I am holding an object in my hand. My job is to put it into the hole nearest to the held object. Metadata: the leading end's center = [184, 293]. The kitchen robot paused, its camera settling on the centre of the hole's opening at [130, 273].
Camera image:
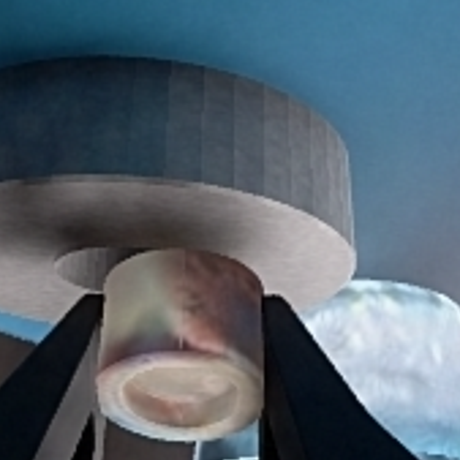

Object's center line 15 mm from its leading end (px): [179, 400]
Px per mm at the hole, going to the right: 6.7
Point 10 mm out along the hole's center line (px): [125, 341]
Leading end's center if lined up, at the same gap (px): [127, 310]
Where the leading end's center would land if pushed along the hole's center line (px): [185, 254]

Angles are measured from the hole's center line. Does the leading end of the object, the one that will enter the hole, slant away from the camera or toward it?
away

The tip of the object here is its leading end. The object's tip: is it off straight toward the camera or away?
Away, by 14.3°.

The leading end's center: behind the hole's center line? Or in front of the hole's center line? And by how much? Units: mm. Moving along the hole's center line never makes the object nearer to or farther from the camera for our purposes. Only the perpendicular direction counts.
In front, 9 mm

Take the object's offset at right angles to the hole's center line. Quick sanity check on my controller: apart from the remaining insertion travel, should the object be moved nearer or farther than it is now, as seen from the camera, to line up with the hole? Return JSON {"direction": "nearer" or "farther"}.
{"direction": "farther"}

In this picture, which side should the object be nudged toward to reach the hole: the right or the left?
It should be nudged toward the left.

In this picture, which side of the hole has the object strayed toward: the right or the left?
It has strayed toward the right.
